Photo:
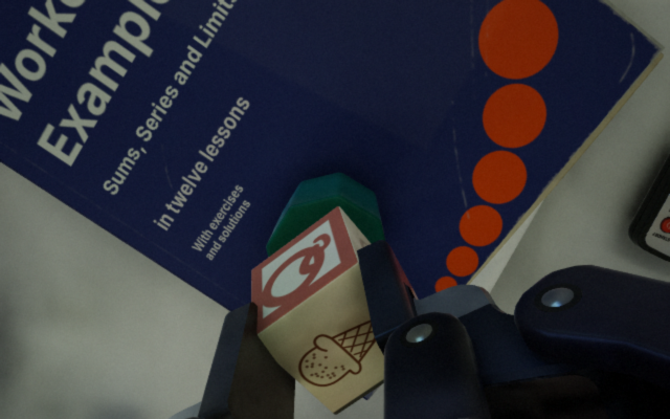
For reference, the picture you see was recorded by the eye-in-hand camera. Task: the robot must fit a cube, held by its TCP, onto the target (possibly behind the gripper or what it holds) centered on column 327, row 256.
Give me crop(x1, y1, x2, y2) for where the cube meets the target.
crop(190, 60, 470, 340)
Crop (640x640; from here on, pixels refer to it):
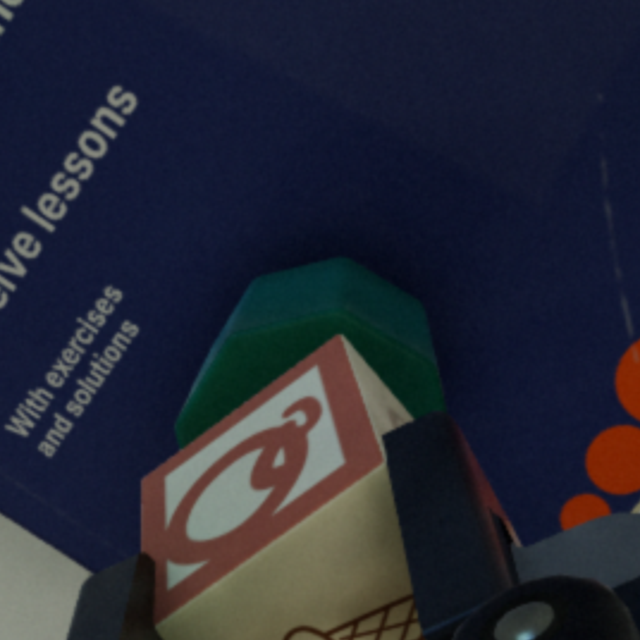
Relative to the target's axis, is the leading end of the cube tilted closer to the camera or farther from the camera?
Closer
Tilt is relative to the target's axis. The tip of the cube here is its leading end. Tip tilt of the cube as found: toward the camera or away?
As found, the tip is tilted 10° toward the camera.
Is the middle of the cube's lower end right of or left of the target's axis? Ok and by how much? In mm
1.0 mm right
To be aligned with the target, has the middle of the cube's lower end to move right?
No
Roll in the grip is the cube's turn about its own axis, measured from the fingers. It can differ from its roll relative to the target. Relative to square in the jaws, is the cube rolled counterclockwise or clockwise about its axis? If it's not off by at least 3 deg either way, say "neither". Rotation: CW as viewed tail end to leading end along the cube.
Counterclockwise
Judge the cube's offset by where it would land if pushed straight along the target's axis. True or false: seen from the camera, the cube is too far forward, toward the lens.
True
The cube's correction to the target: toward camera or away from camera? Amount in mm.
Away from camera, 4.4 mm.
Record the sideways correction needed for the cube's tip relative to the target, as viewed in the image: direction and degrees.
Right, 10°
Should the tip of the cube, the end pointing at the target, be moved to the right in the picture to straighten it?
Yes
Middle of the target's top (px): (315, 448)
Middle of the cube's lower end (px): (319, 493)
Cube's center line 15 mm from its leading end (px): (337, 568)
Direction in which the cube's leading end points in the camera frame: [-0.14, -0.42, 0.90]
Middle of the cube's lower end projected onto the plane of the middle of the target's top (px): (324, 419)
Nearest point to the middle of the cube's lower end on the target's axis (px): (308, 527)
